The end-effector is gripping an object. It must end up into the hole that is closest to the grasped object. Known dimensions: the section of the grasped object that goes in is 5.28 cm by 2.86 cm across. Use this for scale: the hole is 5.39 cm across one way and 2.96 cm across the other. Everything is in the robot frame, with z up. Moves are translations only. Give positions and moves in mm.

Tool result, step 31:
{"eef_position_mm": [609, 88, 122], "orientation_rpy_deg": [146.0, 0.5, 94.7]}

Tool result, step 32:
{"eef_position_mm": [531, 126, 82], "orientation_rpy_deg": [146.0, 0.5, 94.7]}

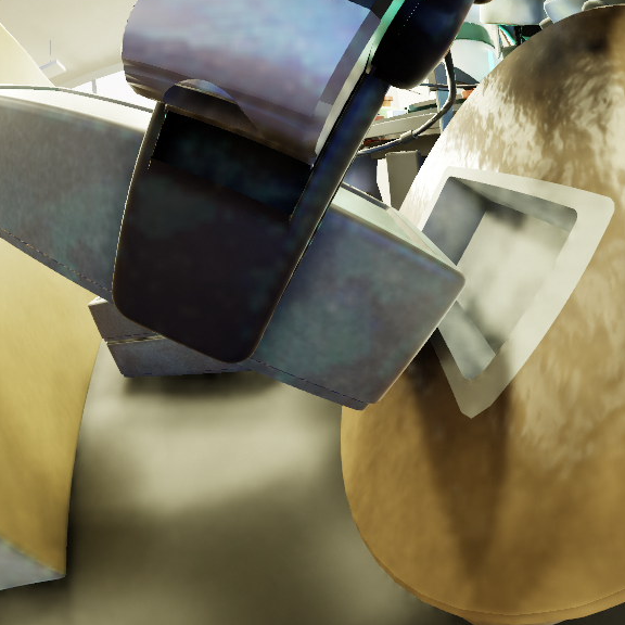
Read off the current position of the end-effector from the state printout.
[531, 126, 82]

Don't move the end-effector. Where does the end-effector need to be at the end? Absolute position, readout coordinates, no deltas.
[531, 126, 82]
